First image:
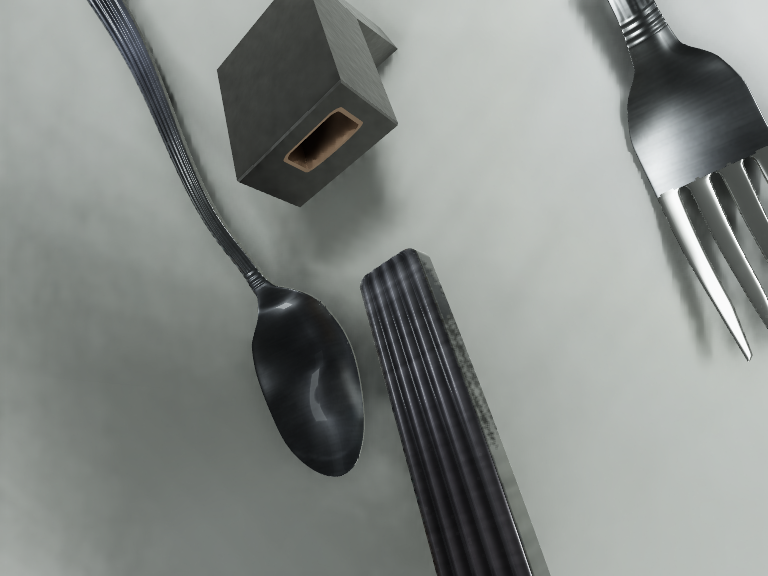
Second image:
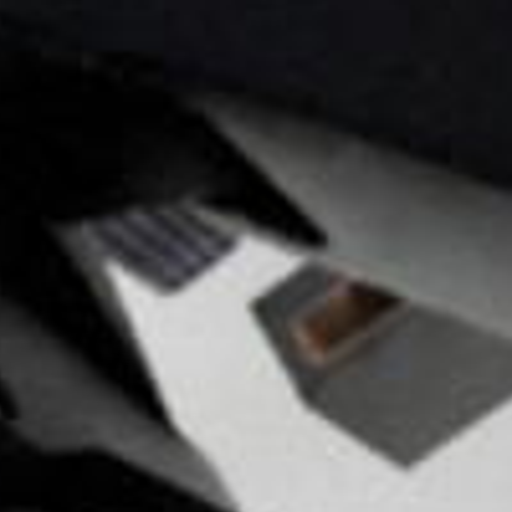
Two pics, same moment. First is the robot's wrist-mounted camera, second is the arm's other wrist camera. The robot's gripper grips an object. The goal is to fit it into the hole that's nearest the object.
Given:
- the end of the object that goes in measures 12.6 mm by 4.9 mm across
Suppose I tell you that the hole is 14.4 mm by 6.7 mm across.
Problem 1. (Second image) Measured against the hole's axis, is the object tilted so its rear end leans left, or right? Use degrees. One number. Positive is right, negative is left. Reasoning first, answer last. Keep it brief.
Leading end at (199, 257)
10 mm back along its center line: (157, 224)
If it were straight, that would be at (156, 226)
The difference has a component of 1.2 px right
At about 8.44 px/mm, that's 1.2 / 8.44 = 0.1 mm
Its rear end leans asin(0.1 / 10) = 1° that way, so its leading end points left
Answer: 1

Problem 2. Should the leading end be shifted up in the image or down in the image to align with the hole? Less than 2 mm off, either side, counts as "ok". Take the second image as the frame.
Up

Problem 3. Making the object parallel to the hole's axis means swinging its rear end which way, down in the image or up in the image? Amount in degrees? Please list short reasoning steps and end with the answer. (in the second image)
Leading end at (199, 257)
10 mm back along its center line: (157, 224)
If it were straight, that would be at (156, 226)
The difference has a component of 1.7 px up in the image
At about 8.44 px/mm, that's 1.7 / 8.44 = 0.2 mm
Its rear end leans asin(0.2 / 10) = 1° that way, so its leading end points down in the image
Answer: Down, 1°

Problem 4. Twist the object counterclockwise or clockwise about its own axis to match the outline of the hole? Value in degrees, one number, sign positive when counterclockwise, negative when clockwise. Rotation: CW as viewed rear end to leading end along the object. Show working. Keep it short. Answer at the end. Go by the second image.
Across its leading end, its midline runs from (158, 288) to (240, 225)
Matched to the hole, that would run from (157, 287) to (241, 226)
So it's rolled about 1° counterclockwise
Answer: -1

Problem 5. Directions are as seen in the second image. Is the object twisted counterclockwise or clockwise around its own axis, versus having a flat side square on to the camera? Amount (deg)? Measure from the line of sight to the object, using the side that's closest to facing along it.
Clockwise, 17°

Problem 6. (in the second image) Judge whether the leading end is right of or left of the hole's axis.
Left

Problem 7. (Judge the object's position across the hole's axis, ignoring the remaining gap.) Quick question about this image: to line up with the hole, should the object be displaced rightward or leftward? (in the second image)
It should be displaced rightward.

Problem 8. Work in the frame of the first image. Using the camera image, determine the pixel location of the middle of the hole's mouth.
(322, 142)

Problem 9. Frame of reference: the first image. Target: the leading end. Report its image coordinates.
(391, 265)

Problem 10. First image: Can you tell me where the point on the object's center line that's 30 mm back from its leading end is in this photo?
(455, 465)

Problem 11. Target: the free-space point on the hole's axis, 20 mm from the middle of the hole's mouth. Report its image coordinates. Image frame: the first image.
(347, 227)

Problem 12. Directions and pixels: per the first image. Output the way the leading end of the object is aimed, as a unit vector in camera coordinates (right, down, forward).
[-0.26, -0.88, 0.40]

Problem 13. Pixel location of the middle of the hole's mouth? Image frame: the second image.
(354, 307)

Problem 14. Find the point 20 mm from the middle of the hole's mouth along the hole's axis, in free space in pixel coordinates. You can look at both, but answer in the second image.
(286, 253)

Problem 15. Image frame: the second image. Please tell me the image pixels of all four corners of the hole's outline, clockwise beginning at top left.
(295, 320), (388, 253), (414, 294), (320, 361)

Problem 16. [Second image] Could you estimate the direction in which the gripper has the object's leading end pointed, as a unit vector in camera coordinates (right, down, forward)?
[0.53, 0.40, 0.75]

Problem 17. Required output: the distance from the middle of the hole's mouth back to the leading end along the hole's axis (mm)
31.8 mm

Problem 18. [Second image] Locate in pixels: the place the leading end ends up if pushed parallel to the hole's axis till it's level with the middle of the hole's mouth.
(315, 342)

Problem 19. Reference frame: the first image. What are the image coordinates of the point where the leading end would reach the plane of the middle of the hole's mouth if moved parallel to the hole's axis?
(343, 118)

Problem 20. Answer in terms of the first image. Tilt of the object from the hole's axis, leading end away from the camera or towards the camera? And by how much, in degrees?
Towards, 1°

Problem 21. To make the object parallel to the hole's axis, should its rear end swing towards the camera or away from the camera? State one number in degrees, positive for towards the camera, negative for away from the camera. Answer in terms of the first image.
1
